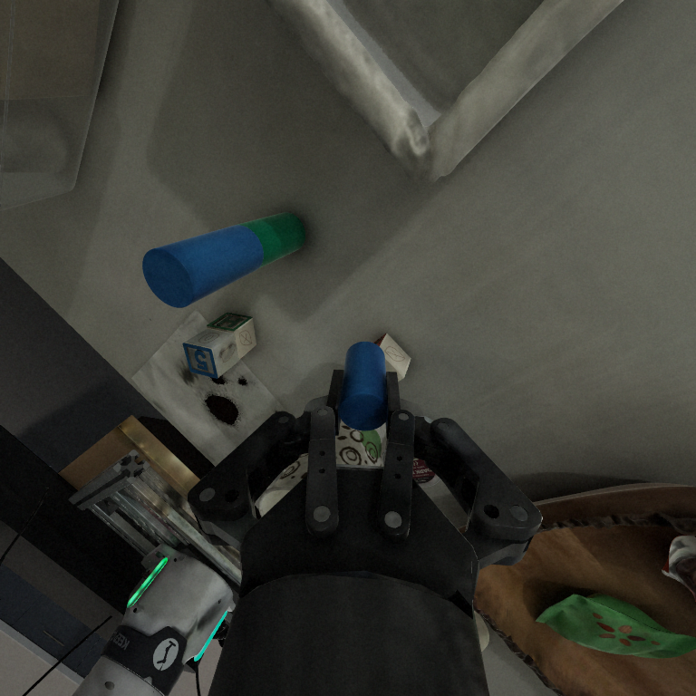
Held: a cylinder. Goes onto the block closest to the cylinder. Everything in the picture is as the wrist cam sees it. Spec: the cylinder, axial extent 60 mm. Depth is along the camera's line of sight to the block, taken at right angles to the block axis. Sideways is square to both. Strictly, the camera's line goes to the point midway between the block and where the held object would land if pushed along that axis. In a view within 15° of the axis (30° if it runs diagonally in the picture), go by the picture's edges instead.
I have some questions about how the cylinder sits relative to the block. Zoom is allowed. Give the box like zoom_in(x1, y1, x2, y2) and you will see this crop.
zoom_in(240, 250, 440, 450)
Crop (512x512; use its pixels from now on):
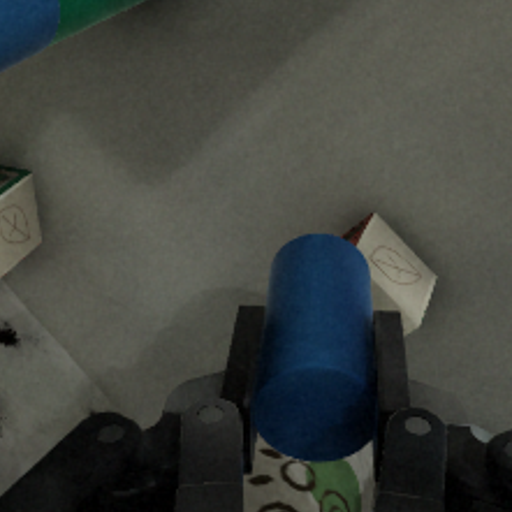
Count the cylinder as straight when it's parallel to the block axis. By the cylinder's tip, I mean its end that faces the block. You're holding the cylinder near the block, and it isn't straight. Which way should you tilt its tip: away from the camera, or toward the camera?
toward
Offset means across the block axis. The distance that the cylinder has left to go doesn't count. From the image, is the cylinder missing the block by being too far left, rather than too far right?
Yes
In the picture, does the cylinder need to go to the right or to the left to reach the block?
It needs to go to the right.
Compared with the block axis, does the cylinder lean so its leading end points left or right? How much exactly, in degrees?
15° left
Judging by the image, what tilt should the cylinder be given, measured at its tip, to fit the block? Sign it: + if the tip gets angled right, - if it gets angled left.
15°
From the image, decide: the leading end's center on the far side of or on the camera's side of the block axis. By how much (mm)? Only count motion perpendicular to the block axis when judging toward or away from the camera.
12.8 mm to the camera's side
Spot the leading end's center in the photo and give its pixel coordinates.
(319, 276)
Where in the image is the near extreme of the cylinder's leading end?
(338, 235)
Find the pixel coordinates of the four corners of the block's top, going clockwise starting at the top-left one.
(284, 304), (350, 254), (420, 327), (350, 371)
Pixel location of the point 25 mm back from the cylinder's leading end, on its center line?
(318, 326)
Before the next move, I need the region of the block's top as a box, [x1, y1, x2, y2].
[284, 254, 420, 371]
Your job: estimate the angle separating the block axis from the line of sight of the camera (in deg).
37
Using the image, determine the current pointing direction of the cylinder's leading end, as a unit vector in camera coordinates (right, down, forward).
[0.06, -0.51, 0.86]
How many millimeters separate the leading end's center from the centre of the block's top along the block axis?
7.0 mm
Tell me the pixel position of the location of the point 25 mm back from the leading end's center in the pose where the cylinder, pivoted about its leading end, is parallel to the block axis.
(292, 324)
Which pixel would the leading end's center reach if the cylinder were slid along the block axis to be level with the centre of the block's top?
(326, 264)
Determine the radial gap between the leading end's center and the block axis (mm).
18.6
